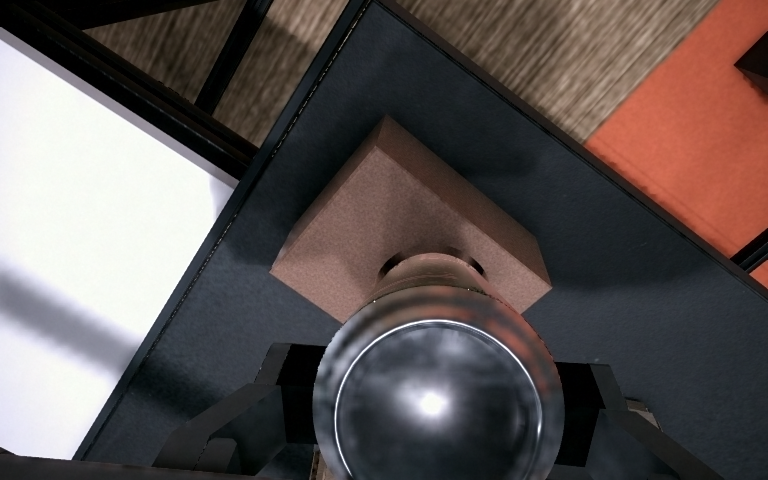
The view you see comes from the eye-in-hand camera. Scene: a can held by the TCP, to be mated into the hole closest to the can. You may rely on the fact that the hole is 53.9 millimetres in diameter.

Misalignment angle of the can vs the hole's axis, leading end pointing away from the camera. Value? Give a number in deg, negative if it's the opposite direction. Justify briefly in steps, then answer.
If it were straight, the can would be seen about 35° from end-on
It's seen about 9° from end-on
Its back end leans 35 - 9 = 26° towards the camera, so its leading end points away from the camera
Final answer: +26

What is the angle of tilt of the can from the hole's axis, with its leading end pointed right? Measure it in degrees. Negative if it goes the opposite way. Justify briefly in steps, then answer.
Leading end at [432, 311]
50 mm back along its center line: [433, 334]
If it were straight, that would be at [431, 392]
The difference has a component of 0.9 px right
At about 2.85 px/mm, that's 0.9 / 2.85 = 0.3 mm
Its back end leans asin(0.3 / 50) = 0° that way
Final answer: 0

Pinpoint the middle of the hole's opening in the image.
[431, 295]

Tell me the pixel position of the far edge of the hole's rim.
[430, 342]

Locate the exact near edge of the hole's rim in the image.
[432, 244]

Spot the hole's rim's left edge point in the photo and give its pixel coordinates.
[373, 294]

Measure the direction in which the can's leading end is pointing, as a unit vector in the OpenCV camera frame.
[0.08, -0.03, 1.00]

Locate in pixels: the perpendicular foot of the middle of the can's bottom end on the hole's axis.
[431, 310]

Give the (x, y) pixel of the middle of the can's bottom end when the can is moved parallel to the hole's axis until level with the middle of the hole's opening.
[433, 296]
